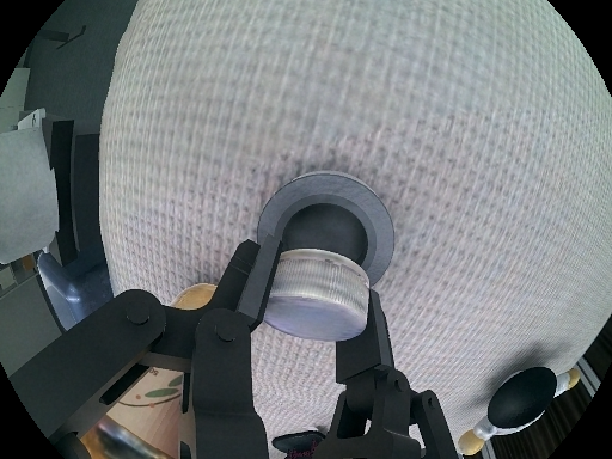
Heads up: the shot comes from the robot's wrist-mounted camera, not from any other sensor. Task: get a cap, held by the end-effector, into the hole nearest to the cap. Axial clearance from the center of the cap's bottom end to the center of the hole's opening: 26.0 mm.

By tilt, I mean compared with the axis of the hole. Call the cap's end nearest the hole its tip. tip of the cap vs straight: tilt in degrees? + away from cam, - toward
-25.1°
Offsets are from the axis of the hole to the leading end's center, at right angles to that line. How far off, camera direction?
4 mm too far from the camera.
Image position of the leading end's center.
(317, 282)
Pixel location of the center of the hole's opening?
(324, 245)
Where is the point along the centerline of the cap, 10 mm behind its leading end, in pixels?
(312, 304)
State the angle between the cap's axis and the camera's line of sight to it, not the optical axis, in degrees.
58.2
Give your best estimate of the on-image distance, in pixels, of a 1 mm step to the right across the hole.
2.1
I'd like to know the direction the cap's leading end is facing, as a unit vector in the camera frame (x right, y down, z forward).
[0.19, -0.69, 0.69]
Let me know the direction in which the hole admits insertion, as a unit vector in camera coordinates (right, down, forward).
[0.14, -0.33, 0.93]
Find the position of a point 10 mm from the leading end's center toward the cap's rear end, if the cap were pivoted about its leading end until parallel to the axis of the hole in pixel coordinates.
(314, 297)
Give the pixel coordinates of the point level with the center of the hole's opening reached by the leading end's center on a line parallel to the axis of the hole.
(322, 253)
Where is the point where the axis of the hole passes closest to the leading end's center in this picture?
(319, 273)
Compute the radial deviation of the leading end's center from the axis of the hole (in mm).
4
